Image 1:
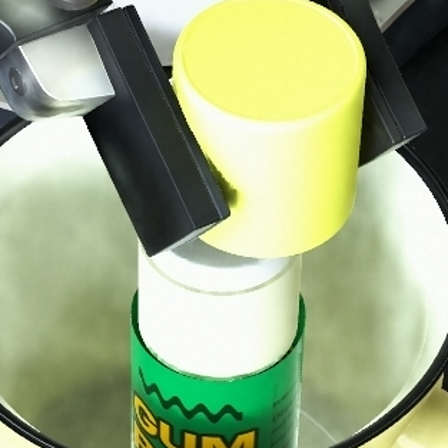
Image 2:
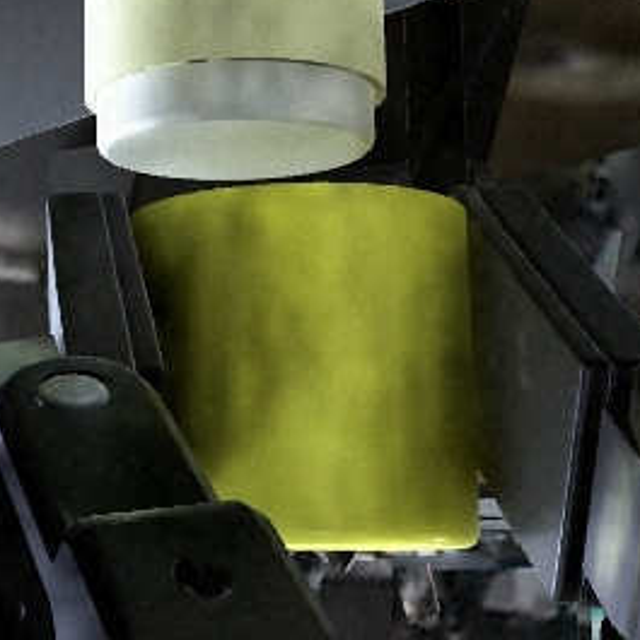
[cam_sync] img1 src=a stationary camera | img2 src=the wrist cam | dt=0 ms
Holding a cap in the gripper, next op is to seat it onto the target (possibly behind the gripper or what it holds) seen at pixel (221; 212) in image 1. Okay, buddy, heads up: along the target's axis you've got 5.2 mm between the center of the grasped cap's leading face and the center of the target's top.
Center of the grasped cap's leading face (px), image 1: (262, 188)
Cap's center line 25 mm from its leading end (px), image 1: (268, 78)
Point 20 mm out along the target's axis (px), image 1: (223, 127)
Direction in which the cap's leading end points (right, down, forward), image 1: [-0.07, 0.68, 0.73]
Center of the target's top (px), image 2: (234, 152)
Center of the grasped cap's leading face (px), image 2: (294, 217)
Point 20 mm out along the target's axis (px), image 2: (236, 372)
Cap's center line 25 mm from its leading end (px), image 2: (302, 493)
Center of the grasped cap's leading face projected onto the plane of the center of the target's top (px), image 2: (293, 161)
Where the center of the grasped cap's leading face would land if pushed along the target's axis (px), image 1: (261, 209)
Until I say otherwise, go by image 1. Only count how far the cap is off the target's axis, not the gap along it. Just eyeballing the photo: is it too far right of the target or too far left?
It's too far right.
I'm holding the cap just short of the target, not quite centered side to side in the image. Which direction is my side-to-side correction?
Leftward.
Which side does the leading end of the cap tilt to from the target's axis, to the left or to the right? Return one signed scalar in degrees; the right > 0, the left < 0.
-1
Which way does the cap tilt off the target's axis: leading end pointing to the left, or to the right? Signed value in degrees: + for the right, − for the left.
-1
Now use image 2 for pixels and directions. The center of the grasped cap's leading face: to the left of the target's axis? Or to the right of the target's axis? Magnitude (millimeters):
Right, 5 mm
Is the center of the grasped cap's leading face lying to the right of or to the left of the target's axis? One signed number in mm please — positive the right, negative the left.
5
